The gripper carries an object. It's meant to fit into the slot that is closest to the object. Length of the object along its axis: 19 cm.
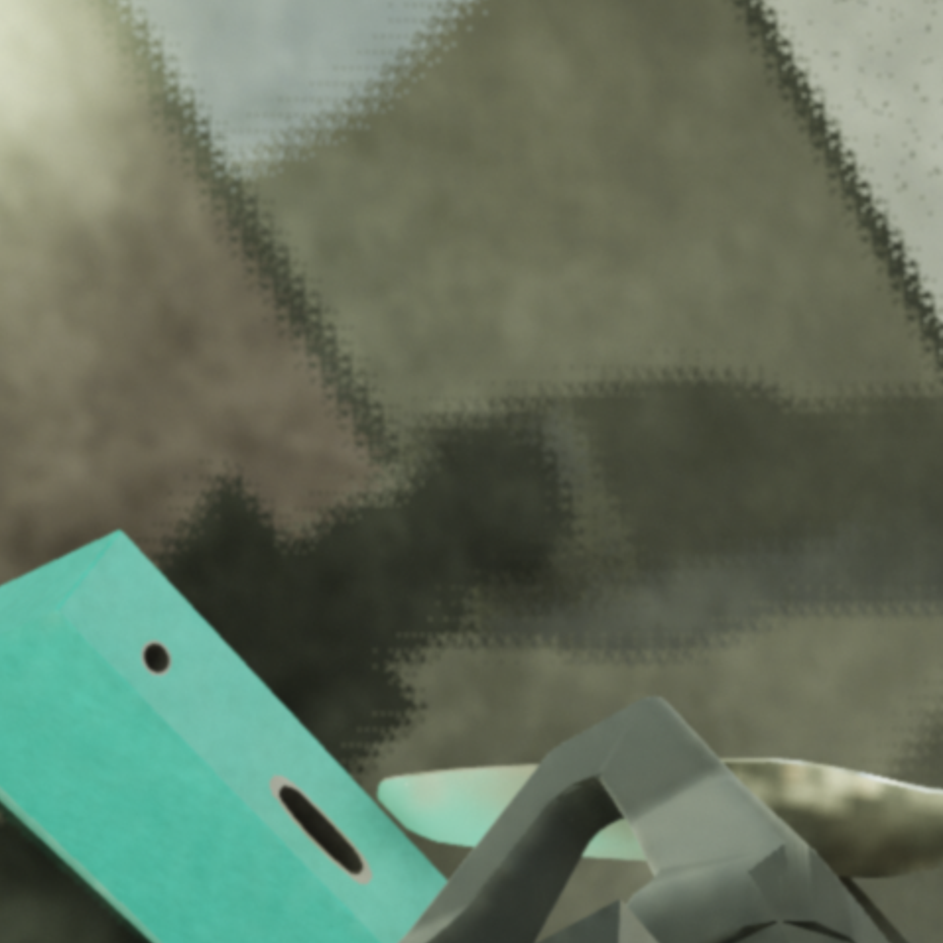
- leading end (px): (393, 811)
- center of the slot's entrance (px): (321, 830)
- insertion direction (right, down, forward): [-0.73, 0.23, 0.64]
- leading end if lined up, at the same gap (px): (336, 826)
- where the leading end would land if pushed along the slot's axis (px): (378, 815)

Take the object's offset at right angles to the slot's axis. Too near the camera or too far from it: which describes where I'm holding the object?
Too far from it.

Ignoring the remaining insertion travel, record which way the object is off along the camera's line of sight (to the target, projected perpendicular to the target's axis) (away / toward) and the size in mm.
Away, 10 mm

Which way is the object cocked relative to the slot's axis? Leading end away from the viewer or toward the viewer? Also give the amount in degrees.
14° away

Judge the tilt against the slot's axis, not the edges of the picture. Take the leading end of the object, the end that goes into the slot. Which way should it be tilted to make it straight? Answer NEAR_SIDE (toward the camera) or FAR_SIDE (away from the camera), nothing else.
NEAR_SIDE

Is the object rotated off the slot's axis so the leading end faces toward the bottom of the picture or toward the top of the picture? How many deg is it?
7° up

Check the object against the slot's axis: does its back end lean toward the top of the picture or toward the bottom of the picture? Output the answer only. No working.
down
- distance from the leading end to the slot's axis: 10 mm
